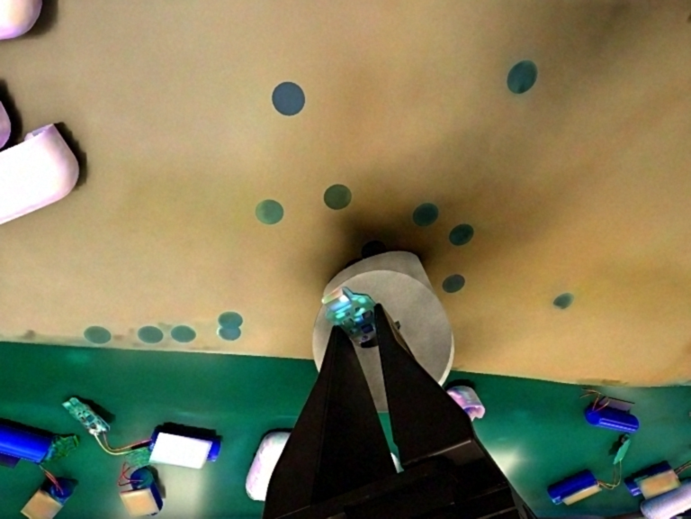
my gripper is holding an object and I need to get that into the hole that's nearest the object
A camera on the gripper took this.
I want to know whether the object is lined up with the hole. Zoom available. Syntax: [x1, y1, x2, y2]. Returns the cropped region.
[280, 250, 440, 410]
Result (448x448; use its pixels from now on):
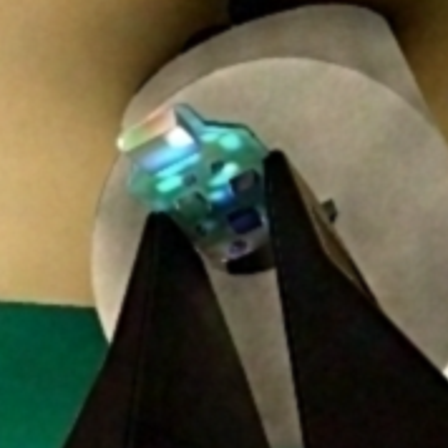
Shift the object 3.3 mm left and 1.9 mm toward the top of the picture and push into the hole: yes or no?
No. Swing the object's rear end 14° right and 18° toward the bottom of the picture, pivoting on its leading end. Then make that move, and slide it straight in.
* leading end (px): (271, 241)
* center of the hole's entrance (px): (275, 245)
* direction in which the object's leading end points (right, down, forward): [0.49, 0.54, 0.69]
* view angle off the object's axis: 36°
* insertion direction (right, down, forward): [0.27, 0.29, 0.92]
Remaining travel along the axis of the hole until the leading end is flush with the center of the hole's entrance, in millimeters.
Unclear from nearly end-on: about 12 to 35 mm. A side view would help.
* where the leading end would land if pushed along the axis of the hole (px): (294, 255)
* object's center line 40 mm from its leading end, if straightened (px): (210, 202)
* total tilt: 23°
